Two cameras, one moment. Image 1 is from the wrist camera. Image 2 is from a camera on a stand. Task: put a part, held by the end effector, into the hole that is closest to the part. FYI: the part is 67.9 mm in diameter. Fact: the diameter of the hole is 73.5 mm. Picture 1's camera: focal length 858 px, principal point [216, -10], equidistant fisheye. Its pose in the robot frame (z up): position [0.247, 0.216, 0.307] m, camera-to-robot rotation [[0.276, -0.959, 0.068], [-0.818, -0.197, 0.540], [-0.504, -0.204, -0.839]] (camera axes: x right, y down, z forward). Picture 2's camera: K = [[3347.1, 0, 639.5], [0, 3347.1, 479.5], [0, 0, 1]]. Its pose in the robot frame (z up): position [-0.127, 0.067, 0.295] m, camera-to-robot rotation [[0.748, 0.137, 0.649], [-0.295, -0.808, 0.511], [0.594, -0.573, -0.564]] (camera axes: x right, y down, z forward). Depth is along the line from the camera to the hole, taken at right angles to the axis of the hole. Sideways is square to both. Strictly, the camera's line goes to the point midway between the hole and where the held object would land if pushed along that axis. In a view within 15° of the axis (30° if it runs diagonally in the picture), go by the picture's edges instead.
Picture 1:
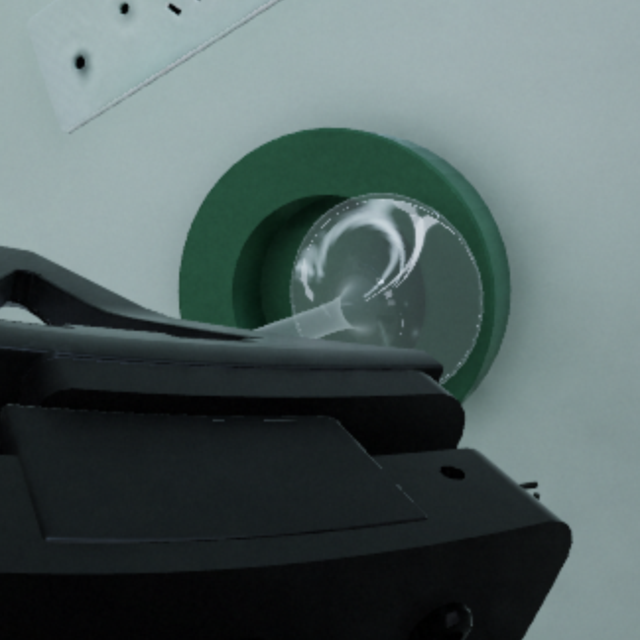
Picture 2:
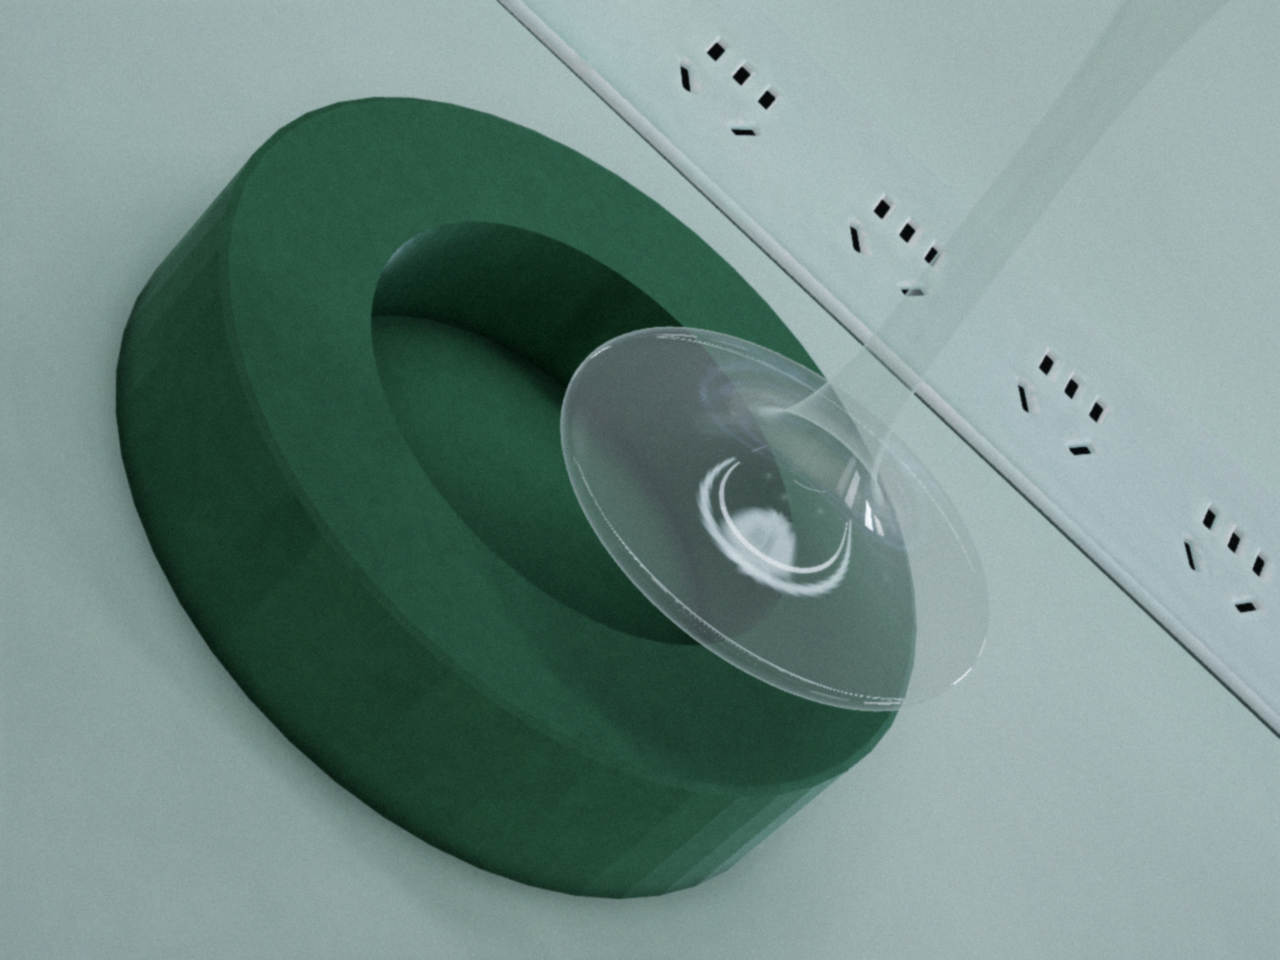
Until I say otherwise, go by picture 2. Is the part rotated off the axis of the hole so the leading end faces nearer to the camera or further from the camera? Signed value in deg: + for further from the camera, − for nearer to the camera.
1
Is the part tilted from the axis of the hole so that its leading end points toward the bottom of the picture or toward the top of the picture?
Down
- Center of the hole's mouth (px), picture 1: [324, 298]
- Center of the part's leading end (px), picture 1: [384, 297]
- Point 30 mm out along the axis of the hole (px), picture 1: [286, 309]
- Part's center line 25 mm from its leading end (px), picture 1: [346, 311]
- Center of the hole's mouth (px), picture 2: [589, 427]
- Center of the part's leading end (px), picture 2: [773, 520]
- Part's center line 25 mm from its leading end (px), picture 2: [869, 397]
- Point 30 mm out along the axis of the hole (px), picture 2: [718, 298]
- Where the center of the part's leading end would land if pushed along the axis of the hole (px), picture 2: [704, 584]
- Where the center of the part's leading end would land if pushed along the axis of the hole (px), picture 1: [399, 291]
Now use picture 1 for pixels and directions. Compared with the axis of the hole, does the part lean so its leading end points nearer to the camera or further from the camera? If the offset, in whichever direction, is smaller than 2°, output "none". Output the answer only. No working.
Nearer
